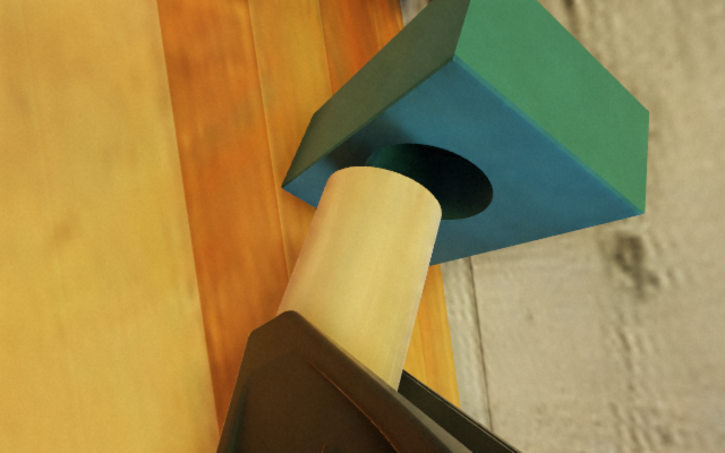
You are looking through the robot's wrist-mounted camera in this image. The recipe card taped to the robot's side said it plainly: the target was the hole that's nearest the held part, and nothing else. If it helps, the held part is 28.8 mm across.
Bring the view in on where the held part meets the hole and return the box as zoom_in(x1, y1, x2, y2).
zoom_in(170, 30, 580, 440)
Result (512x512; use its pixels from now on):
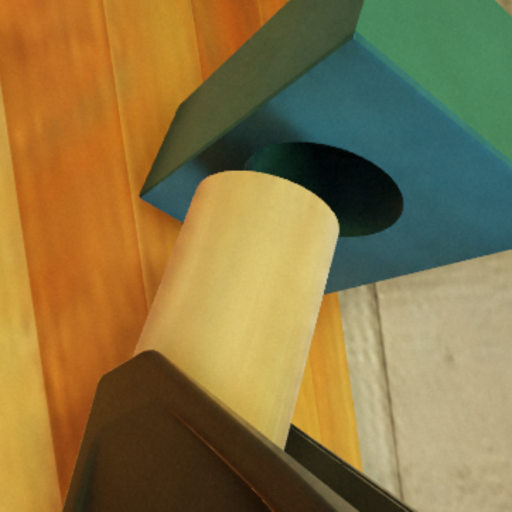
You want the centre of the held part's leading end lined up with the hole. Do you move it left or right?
Right
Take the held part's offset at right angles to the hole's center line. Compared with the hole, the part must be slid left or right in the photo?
Right
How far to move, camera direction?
3 mm away from the camera.
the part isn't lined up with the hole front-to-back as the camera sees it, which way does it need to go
back, away from the camera
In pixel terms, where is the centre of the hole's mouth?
(320, 194)
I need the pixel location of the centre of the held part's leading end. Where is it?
(266, 212)
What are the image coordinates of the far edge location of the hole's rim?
(306, 230)
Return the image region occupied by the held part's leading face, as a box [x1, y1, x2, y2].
[196, 168, 339, 248]
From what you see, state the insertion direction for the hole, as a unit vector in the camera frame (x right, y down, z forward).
[0.29, -0.86, 0.42]
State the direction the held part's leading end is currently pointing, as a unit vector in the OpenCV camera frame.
[0.29, -0.87, 0.41]
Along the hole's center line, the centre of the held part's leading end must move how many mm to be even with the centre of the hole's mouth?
9 mm
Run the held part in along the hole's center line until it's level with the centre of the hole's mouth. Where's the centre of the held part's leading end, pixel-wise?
(279, 173)
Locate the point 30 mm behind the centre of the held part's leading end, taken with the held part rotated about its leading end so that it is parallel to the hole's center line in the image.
(219, 355)
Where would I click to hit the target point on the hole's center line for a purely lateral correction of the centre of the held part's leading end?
(309, 232)
